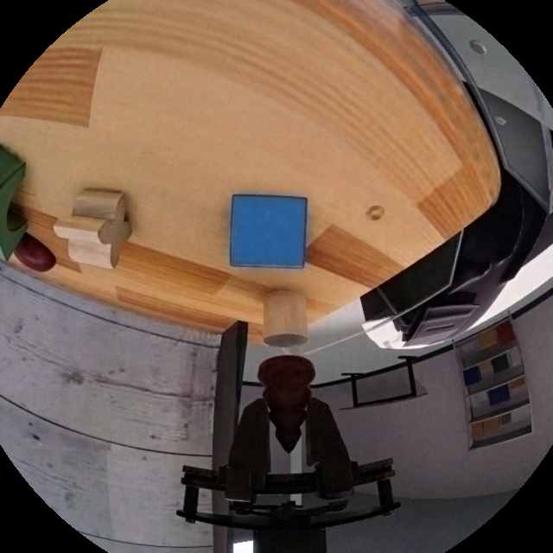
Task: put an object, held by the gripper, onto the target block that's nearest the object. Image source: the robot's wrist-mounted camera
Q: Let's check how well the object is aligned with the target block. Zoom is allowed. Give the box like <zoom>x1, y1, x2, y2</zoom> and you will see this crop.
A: <zoom>180, 310, 380, 510</zoom>
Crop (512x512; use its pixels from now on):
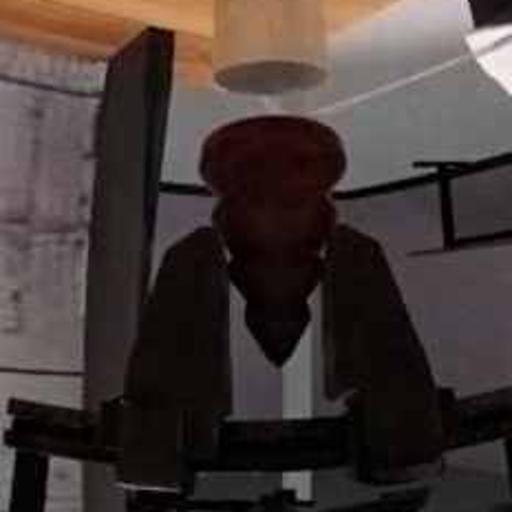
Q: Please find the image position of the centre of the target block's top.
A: (270, 80)
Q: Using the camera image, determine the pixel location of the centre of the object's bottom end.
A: (271, 138)
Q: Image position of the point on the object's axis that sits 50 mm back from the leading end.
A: (278, 355)
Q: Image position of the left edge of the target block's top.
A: (211, 81)
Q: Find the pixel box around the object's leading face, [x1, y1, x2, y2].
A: [206, 109, 336, 162]
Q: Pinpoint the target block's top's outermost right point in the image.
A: (329, 78)
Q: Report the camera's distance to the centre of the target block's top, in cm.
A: 14.1 cm
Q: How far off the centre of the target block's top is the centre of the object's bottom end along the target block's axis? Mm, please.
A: 15 mm
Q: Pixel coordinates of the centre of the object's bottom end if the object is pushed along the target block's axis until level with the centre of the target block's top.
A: (270, 78)
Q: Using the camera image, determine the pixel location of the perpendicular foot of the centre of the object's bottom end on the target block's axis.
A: (272, 140)
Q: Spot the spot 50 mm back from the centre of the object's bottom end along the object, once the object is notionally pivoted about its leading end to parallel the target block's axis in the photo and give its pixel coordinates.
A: (275, 352)
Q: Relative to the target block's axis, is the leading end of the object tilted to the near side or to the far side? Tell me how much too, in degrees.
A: far side, 13°
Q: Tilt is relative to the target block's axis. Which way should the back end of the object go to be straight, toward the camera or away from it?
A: Away from the camera, by 13°.
